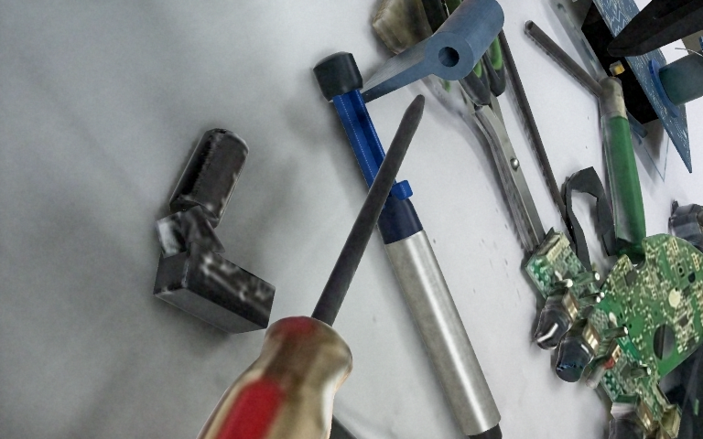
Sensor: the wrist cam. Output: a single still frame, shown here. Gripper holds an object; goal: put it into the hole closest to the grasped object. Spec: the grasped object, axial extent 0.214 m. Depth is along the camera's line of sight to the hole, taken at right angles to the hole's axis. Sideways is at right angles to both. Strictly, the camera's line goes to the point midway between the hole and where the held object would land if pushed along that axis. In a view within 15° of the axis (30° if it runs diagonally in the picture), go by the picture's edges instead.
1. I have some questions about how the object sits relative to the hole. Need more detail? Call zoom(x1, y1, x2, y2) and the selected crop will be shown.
zoom(360, 10, 500, 150)
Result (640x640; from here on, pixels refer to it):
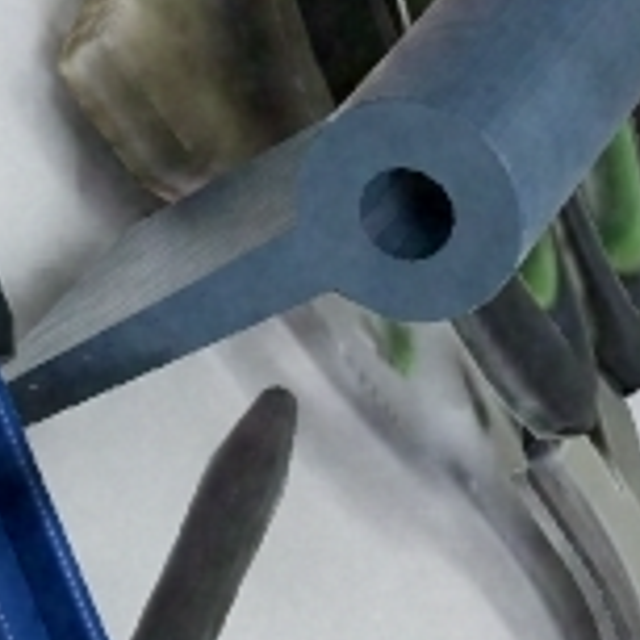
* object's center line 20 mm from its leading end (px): [219, 527]
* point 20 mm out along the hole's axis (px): [321, 319]
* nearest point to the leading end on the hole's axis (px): [329, 309]
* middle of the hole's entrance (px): [406, 214]
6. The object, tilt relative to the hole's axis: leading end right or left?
left
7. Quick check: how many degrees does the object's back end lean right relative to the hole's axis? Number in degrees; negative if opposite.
+7
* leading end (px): [279, 403]
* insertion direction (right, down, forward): [0.42, -0.56, 0.71]
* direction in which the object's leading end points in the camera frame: [0.30, -0.59, 0.75]
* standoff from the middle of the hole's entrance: 18.2 mm
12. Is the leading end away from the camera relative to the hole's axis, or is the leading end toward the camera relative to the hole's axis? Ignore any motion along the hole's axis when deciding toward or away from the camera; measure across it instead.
away
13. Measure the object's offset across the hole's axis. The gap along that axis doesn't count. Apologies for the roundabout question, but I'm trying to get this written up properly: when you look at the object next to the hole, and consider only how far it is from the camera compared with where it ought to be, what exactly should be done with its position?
Move it closer to the camera
